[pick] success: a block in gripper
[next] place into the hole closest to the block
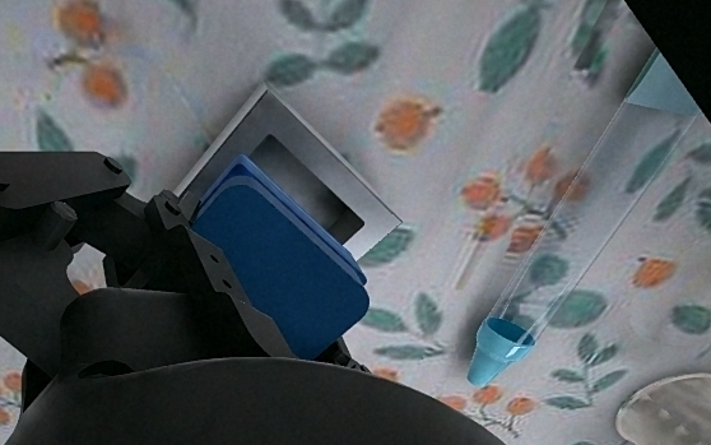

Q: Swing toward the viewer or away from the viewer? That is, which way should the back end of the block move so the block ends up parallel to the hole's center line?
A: Away
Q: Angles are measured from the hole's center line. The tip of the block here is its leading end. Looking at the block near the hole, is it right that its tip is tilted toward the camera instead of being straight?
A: No
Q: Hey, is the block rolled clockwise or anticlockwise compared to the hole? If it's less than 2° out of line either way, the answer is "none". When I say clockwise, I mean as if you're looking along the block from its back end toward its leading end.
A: none
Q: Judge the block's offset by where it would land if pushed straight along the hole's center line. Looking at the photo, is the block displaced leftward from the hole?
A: Yes
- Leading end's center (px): (247, 258)
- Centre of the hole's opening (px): (272, 228)
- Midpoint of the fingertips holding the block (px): (245, 274)
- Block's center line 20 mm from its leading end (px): (247, 275)
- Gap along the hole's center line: 34.1 mm
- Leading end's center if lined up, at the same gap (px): (276, 258)
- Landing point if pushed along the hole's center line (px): (247, 228)
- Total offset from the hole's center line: 12.5 mm
